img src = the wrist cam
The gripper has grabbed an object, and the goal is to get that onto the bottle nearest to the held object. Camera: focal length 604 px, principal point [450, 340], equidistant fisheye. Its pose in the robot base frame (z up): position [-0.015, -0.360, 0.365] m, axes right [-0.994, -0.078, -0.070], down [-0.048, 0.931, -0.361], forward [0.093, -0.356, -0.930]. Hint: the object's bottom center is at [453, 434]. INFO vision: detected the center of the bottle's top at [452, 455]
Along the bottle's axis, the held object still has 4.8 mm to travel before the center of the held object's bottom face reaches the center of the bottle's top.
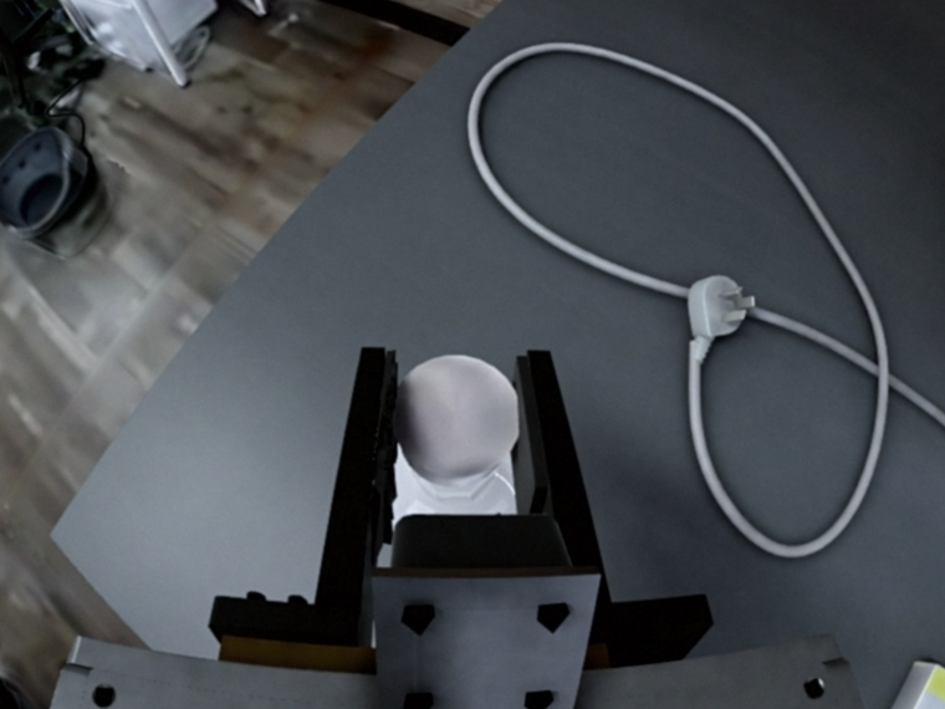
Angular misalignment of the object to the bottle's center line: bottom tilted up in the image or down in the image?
down

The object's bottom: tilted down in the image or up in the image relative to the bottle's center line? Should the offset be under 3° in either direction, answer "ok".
down

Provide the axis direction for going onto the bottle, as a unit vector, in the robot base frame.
[0.00, 0.00, -1.00]

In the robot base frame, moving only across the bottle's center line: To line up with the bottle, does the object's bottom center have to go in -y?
no

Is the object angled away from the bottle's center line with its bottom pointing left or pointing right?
left

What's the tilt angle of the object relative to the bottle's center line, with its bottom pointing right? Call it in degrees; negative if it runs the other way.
-6

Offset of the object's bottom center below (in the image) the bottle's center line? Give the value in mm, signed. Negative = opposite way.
-5.2

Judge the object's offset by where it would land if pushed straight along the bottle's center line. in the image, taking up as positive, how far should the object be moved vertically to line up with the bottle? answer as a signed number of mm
-5.2 mm

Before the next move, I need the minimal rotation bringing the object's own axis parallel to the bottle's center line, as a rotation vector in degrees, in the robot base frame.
[-7, 6, 0]

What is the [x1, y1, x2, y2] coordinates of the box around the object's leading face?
[398, 384, 507, 487]

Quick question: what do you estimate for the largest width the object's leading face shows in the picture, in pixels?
109

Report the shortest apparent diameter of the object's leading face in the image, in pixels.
102

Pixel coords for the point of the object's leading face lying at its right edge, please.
[507, 435]

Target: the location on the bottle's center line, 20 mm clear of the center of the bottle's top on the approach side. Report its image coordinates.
[447, 441]

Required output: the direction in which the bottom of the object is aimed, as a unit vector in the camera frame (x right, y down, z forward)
[-0.04, 0.47, 0.88]

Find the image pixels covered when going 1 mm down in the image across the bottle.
3.3

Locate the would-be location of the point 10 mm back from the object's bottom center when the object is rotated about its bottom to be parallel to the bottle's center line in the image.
[451, 426]

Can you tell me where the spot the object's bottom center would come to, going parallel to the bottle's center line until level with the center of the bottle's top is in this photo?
[454, 437]
